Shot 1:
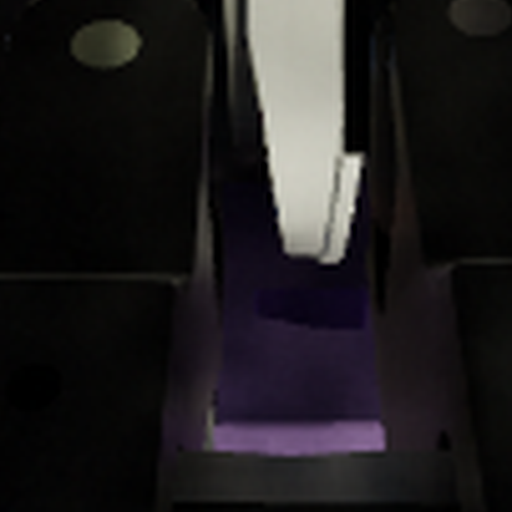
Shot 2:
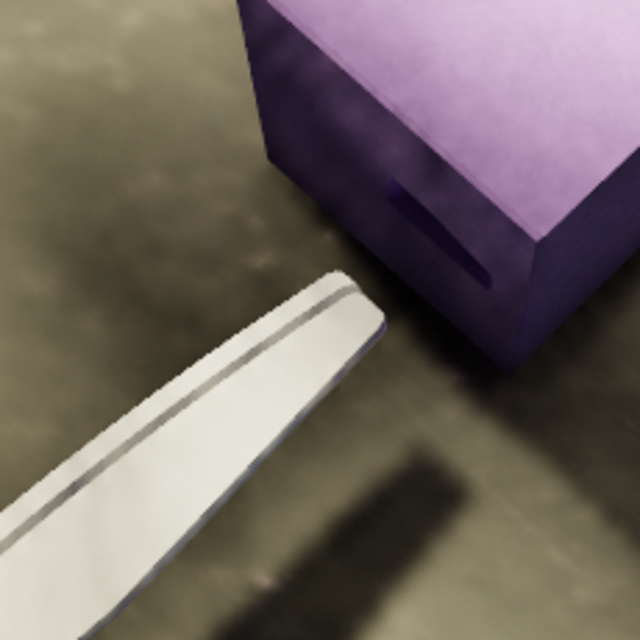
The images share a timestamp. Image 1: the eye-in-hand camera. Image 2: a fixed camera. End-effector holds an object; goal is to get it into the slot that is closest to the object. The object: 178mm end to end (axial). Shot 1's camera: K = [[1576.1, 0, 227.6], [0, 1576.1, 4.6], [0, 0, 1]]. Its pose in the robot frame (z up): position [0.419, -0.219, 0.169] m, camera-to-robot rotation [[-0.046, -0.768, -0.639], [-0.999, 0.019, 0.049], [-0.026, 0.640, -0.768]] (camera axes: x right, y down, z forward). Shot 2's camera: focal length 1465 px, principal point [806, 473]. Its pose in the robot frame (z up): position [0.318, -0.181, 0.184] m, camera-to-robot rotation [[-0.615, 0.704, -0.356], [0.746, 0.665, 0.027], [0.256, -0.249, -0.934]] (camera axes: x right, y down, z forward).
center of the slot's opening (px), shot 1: [309, 308]
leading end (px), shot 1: [313, 251]
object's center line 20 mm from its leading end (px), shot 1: [313, 132]
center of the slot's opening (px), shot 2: [439, 233]
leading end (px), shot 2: [363, 296]
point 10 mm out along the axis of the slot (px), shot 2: [363, 303]
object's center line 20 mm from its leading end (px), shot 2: [195, 441]
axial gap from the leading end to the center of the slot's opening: 9 mm
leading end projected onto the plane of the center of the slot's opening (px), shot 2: [434, 231]
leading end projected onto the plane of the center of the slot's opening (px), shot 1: [314, 305]
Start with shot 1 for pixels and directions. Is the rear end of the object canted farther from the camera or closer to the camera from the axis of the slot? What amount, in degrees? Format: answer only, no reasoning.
3° closer
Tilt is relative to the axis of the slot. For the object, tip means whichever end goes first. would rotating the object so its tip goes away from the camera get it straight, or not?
no
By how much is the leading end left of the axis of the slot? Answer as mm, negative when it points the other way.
-1
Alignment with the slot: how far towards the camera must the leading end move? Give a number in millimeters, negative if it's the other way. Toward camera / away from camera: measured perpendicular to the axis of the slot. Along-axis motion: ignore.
0
